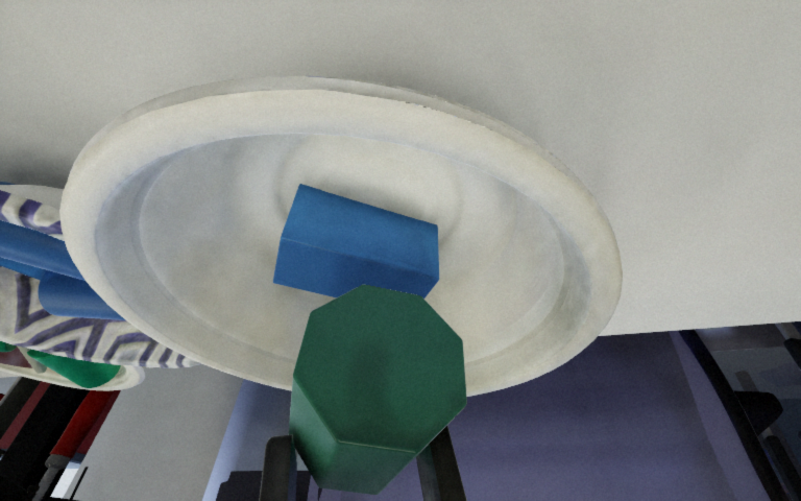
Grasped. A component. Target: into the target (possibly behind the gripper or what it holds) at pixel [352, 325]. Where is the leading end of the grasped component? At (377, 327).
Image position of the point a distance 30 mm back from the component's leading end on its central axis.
(365, 433)
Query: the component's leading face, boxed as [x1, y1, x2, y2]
[339, 281, 426, 362]
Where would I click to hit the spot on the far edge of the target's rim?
(347, 395)
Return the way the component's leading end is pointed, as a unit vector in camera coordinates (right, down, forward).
[0.06, -0.71, 0.70]
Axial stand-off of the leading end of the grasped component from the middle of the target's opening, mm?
3.2 mm
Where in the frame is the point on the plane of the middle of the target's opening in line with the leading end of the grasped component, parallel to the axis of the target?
(378, 318)
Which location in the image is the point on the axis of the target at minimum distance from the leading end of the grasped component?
(351, 334)
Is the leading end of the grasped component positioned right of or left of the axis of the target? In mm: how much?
Right, 7.8 mm
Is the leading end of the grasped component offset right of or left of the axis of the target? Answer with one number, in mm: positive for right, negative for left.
7.8
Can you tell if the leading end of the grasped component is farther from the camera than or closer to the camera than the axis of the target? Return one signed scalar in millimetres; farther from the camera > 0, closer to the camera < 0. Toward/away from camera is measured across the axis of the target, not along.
-6.6
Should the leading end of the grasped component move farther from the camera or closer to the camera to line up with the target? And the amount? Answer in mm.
Farther, 6.6 mm
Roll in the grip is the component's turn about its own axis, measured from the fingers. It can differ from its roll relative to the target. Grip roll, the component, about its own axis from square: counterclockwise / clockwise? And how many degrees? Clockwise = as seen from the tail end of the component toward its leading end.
Clockwise, 6.9°
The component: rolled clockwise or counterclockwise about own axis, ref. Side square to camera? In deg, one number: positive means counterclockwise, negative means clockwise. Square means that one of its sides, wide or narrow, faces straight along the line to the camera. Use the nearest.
-7.6
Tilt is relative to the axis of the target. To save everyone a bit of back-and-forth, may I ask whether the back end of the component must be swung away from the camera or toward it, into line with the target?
Away
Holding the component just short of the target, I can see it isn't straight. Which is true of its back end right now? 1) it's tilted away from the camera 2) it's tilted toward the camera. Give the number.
2
